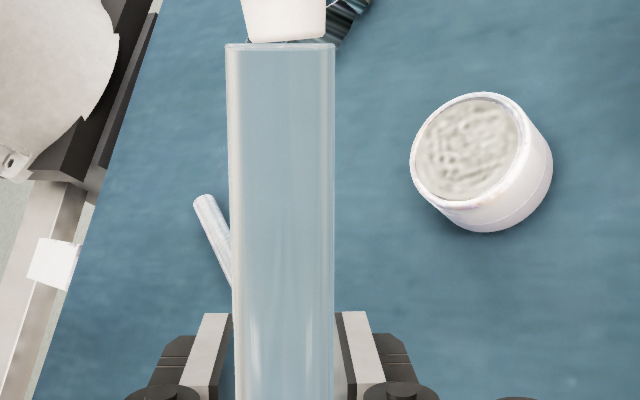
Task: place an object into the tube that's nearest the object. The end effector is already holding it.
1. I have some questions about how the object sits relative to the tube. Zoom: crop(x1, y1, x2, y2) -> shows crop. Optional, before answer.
crop(200, 0, 380, 180)
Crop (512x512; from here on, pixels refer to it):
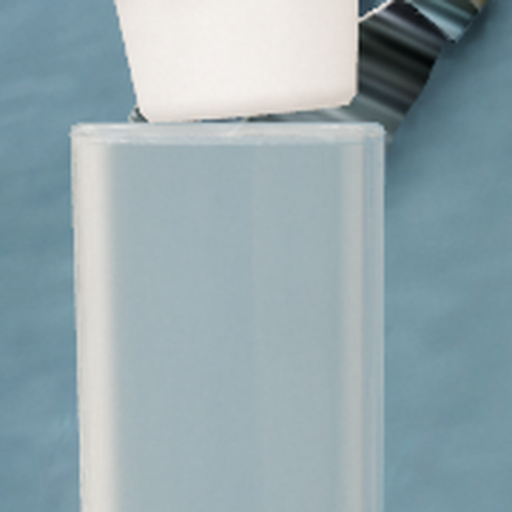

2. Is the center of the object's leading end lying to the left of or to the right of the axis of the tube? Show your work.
Leading end at (249, 113), tube at (228, 124)
Gap along the axis ≈ 0.7 mm
Pushed straight in, it lands at (249, 123)
Its miss has a component of 21.0 px to the right
Scale that way ≈ 14.56 px/mm
Offset = 21.0 / 14.56 = 1.4 mm
=> Right

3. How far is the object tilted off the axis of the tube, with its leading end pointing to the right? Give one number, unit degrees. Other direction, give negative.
5

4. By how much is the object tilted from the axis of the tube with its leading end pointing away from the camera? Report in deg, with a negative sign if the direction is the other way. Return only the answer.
-1
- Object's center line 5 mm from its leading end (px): (242, 40)
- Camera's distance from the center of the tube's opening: 14.3 cm
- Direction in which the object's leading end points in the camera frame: [0.09, 0.98, 0.19]
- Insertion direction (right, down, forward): [0.00, 0.98, 0.21]
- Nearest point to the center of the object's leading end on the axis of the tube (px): (228, 113)
